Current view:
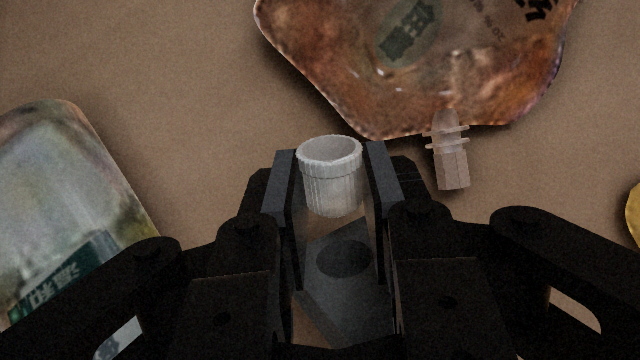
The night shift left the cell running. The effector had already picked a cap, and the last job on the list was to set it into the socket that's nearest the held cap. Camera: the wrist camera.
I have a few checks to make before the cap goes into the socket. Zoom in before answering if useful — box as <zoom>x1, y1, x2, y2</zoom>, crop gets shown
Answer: <zoom>260, 50, 500, 290</zoom>
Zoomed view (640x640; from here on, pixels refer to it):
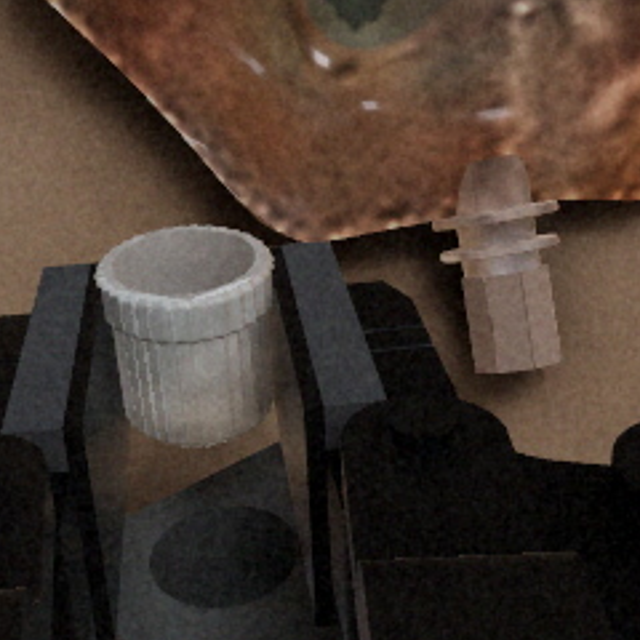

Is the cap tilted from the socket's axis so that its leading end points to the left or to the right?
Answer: Left

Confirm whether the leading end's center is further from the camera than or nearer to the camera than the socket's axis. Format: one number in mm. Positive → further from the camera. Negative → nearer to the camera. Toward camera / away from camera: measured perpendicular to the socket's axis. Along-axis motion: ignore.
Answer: 1.7

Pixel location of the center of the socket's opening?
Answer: (223, 554)

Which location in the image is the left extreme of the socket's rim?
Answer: (148, 568)

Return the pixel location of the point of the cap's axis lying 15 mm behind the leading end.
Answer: (186, 286)

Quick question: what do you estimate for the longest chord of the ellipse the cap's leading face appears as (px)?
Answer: 148 px

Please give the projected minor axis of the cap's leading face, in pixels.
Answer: 81 px

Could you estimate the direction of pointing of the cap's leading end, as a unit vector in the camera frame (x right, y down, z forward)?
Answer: [0.10, 0.87, 0.49]

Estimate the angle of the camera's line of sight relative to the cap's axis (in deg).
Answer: 57.4 degrees

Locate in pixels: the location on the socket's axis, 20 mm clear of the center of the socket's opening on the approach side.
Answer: (196, 410)

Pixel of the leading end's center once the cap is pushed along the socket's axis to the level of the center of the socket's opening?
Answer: (224, 544)
